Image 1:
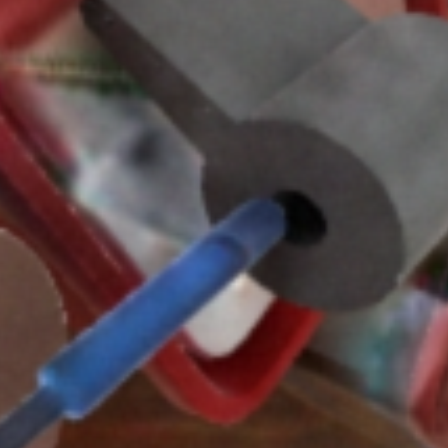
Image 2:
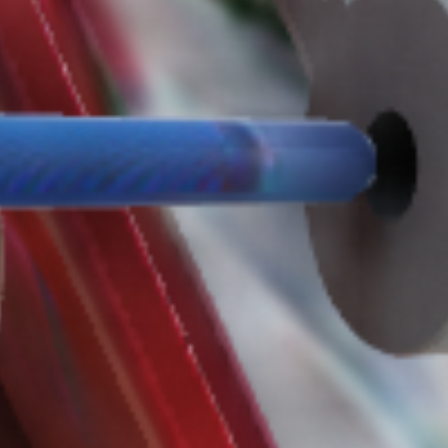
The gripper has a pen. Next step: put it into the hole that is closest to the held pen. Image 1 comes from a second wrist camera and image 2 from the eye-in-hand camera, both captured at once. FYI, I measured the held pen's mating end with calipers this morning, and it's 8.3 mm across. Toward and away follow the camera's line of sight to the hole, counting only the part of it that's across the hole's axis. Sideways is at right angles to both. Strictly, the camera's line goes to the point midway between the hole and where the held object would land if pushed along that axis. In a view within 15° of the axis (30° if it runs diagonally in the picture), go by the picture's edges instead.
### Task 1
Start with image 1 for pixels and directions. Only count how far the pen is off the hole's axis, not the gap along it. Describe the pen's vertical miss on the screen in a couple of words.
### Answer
Too far up
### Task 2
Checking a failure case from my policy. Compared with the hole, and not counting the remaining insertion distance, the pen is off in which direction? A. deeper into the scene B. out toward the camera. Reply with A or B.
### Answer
A
